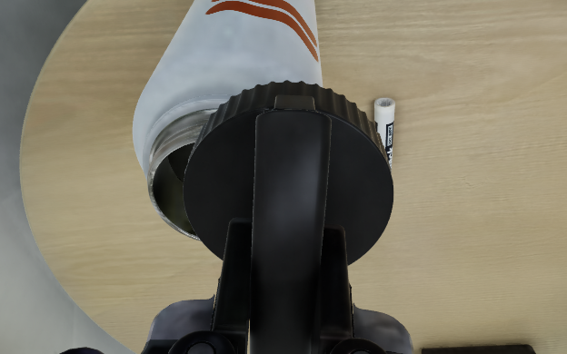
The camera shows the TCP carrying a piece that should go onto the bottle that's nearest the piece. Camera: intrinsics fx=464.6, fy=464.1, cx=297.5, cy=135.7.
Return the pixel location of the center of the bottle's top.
(219, 195)
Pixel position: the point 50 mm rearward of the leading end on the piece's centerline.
(284, 266)
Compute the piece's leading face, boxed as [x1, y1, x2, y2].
[193, 80, 385, 245]
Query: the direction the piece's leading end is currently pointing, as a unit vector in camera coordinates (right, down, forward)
[0.01, -0.44, 0.90]
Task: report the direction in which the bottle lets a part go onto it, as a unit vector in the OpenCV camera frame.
[0.00, -0.56, 0.83]
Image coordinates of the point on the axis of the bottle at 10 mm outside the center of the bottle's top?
(216, 213)
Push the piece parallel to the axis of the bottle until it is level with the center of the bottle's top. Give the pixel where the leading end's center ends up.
(289, 154)
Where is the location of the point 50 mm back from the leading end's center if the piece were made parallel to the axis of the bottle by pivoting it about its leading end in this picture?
(287, 284)
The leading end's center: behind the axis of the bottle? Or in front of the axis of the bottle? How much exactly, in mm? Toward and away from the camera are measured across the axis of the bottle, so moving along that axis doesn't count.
in front, 24.5 mm
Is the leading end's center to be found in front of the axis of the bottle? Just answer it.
yes
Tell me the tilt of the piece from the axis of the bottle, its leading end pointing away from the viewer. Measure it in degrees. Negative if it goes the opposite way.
8
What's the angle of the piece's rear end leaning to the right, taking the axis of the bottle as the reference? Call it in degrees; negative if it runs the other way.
-2
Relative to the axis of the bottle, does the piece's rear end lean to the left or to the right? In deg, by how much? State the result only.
left, 2°
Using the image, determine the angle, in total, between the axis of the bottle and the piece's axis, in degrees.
8°
